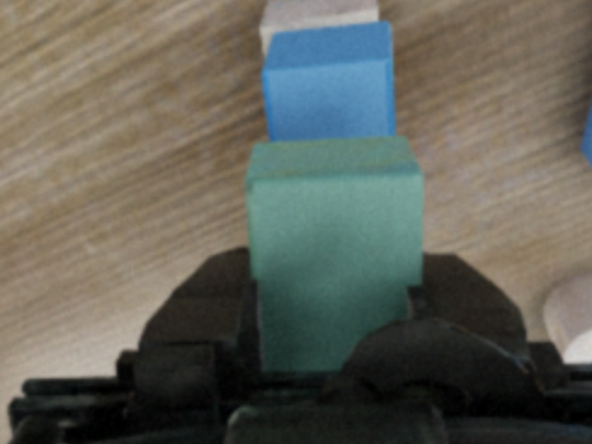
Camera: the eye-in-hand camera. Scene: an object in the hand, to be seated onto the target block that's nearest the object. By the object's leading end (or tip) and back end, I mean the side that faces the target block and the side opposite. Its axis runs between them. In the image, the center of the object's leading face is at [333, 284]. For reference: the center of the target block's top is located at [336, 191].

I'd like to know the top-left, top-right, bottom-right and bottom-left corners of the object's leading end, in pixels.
[253, 140], [406, 134], [405, 411], [270, 414]

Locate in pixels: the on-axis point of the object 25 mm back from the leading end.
[334, 333]

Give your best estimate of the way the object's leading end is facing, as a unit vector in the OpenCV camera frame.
[0.04, -0.38, 0.92]

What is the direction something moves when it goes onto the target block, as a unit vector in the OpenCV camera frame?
[0.05, -0.55, 0.83]

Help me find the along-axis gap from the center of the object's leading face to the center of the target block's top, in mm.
34.2 mm

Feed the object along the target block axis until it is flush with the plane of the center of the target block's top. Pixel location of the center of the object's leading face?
[336, 208]

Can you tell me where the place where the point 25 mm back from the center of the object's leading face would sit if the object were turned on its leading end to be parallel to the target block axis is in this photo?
[331, 355]

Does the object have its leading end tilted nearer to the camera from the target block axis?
No

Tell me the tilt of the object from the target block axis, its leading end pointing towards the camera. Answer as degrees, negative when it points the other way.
-11

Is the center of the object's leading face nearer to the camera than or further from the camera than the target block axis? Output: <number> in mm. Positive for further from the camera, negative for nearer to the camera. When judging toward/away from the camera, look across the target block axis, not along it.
4.5

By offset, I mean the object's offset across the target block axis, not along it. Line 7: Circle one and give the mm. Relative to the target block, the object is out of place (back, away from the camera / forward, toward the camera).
Back, away from the camera, 4.5 mm

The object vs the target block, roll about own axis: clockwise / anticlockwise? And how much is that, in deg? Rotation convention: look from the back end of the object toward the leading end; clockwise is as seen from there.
Clockwise, 3°

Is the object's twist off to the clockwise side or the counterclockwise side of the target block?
clockwise
